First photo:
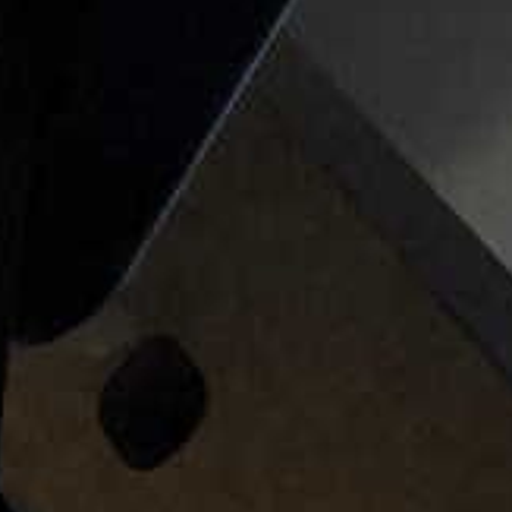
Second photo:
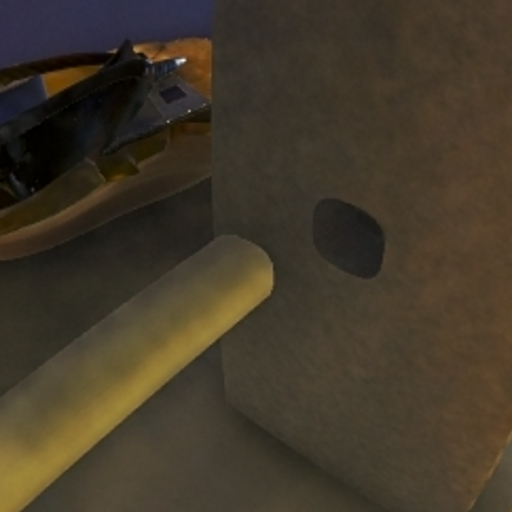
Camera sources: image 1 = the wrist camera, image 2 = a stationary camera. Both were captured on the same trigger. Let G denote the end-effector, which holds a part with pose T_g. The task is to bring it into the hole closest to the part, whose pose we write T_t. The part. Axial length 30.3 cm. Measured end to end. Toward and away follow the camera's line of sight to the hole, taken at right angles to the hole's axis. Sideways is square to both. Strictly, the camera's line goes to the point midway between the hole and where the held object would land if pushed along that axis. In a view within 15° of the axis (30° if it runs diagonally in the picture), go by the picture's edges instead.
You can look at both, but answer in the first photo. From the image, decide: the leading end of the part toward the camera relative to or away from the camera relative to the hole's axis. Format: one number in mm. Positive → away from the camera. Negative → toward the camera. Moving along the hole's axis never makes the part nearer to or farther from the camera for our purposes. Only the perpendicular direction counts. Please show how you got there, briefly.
The first photo: leading end at (115, 305), hole at (150, 401)
The second photo: leading end at (249, 261), hole at (346, 239)
Let g be the gap along the axis, d the offset away from the first photo's camera, and s the offset downward in the first photo
s ≈ -8.2 mm
In the first photo it looks 5.7 mm out along the axis: 0.63 g + 0.77 d + 0.02 s = 5.7
In the second photo it looks -5.3 mm across the axis (down is positive): 0.95 d + 0.33 s = -5.3
Solving: g = 12.6 mm, d = -2.7 mm
Answer: -2.7
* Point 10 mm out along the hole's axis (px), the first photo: (91, 383)
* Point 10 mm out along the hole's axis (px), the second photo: (305, 266)
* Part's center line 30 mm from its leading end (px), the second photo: (92, 386)
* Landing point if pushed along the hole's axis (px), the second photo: (303, 229)
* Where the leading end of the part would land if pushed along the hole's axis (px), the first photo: (190, 331)

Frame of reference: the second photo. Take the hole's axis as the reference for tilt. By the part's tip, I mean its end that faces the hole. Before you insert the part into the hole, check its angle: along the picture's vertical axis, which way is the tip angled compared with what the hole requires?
Up

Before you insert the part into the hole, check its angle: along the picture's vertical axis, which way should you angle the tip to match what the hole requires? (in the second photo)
Down
